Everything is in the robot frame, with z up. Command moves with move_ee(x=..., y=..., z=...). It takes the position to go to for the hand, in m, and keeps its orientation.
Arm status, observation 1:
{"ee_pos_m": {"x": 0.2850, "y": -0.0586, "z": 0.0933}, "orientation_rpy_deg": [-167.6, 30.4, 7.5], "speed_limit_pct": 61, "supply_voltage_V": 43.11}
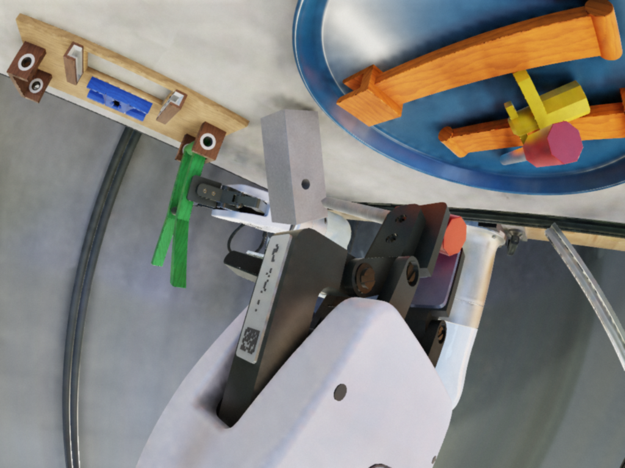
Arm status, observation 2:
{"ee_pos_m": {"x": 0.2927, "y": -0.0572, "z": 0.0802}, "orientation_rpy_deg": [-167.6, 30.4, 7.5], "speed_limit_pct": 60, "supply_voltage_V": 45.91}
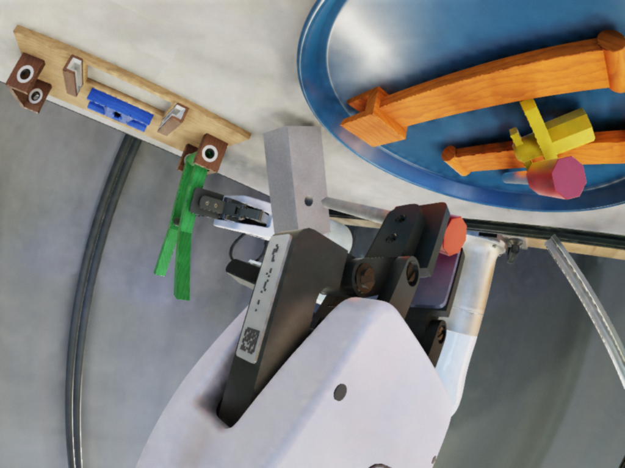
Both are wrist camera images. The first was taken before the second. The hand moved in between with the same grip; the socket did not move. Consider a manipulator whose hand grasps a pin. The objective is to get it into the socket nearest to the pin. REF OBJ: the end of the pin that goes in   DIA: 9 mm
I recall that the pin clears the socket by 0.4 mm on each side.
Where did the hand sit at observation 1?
{"x": 0.2850, "y": -0.0586, "z": 0.0933}
